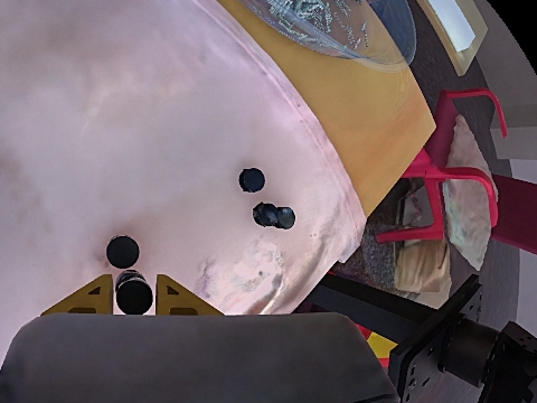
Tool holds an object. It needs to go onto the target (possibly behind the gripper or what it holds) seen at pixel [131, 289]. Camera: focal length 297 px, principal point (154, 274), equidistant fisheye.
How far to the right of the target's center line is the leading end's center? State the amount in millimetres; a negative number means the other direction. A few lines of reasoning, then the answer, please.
Leading end at (134, 294), target at (131, 289)
Gap along the axis ≈ 8.6 mm
Pushed straight on, it lands at (132, 289)
Its miss has a component of 0.5 px right
Scale that way ≈ 2.01 px/mm
Offset = 0.5 / 2.01 = 0.2 mm
=> 0.2
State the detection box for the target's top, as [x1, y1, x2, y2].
[115, 273, 147, 304]
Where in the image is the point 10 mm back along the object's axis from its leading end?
(134, 298)
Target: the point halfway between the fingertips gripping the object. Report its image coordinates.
(134, 277)
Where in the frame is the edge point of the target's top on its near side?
(126, 274)
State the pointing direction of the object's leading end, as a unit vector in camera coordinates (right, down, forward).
[-0.08, -0.13, 0.99]
